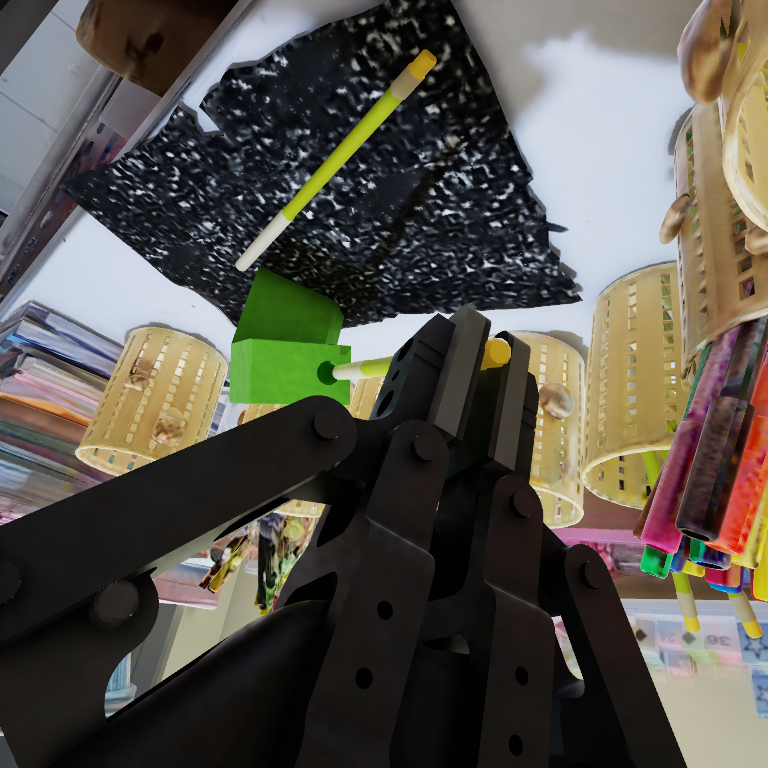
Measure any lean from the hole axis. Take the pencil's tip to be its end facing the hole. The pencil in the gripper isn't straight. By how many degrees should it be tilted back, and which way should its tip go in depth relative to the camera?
12.8°, tip toward the camera
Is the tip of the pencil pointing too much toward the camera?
No
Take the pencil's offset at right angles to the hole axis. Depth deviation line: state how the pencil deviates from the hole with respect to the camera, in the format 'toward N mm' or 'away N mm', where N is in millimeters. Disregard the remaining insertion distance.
away 3.8 mm
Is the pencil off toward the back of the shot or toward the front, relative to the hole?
Toward the back
